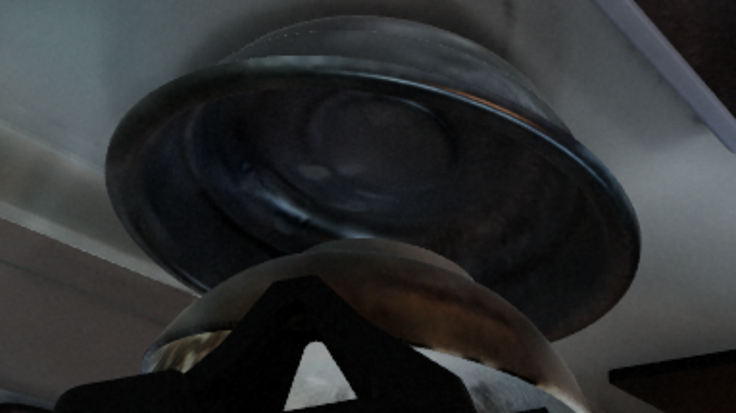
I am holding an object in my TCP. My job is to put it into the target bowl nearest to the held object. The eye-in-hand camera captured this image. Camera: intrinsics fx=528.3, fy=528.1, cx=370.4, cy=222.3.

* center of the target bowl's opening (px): (360, 268)
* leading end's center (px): (382, 293)
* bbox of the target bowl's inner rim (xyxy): [120, 88, 619, 355]
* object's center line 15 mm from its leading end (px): (378, 322)
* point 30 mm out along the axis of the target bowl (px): (348, 329)
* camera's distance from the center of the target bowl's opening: 24.2 cm
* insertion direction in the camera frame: [0.17, -0.83, 0.54]
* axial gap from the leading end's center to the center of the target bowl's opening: 2.8 mm
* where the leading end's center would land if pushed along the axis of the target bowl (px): (383, 288)
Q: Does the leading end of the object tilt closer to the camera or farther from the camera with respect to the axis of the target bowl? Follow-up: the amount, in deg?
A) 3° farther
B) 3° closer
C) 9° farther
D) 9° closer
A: A
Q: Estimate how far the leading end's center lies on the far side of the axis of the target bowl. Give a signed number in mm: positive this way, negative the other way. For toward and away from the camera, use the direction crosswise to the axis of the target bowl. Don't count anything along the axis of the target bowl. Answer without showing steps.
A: +16.5
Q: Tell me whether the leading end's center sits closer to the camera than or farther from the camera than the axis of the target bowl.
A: farther
